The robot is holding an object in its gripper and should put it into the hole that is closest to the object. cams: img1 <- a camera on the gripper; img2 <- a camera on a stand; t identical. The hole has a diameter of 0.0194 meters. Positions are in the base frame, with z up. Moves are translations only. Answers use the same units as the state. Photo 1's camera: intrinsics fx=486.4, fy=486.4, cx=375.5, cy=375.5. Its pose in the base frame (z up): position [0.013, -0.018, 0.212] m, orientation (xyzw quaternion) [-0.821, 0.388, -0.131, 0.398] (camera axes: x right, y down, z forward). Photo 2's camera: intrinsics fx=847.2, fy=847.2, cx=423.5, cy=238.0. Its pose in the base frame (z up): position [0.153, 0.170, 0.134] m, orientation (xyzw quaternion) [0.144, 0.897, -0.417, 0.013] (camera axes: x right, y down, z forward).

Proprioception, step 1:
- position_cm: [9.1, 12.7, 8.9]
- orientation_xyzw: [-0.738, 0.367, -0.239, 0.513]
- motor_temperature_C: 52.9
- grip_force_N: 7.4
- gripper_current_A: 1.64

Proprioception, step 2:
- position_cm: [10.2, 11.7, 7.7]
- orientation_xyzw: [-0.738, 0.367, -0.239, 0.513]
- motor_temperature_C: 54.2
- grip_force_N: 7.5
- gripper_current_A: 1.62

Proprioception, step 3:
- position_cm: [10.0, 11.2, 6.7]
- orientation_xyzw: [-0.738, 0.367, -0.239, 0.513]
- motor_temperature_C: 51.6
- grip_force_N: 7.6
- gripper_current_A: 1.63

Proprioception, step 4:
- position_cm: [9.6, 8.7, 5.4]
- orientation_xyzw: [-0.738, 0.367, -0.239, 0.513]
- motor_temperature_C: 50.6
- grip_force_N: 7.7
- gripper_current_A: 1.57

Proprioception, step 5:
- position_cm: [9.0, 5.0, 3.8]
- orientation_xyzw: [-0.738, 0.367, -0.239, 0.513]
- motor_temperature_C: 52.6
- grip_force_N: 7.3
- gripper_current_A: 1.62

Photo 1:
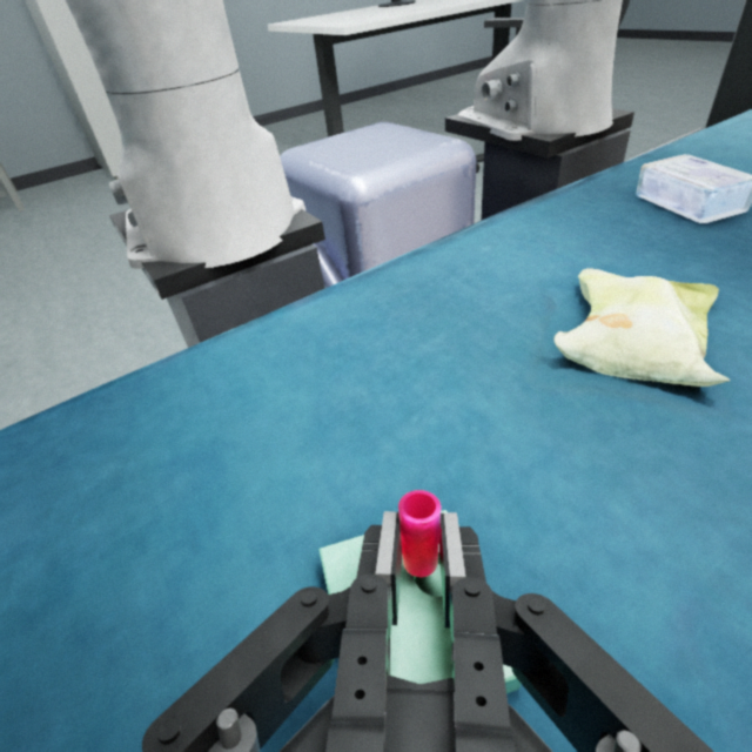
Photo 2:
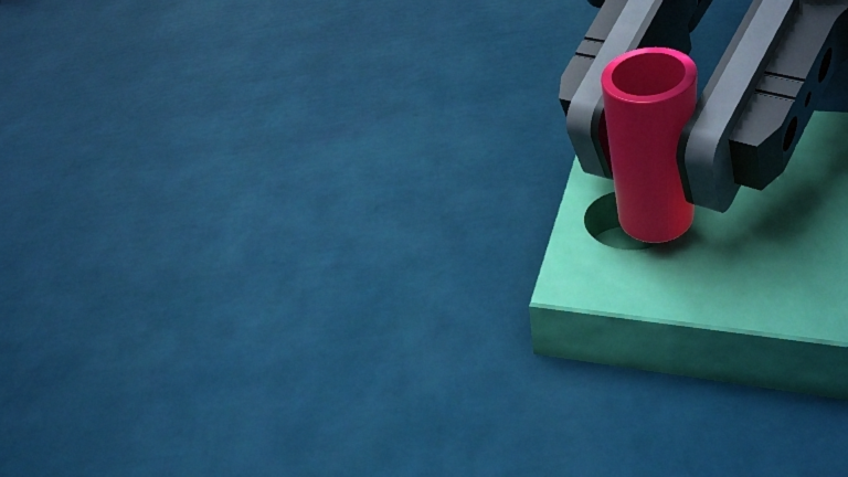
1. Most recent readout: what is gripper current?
1.62 A

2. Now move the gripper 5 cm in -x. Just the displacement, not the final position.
[-5.0, 0.0, 0.0]

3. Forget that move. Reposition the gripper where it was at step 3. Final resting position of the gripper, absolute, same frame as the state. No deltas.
[10.0, 11.2, 6.7]
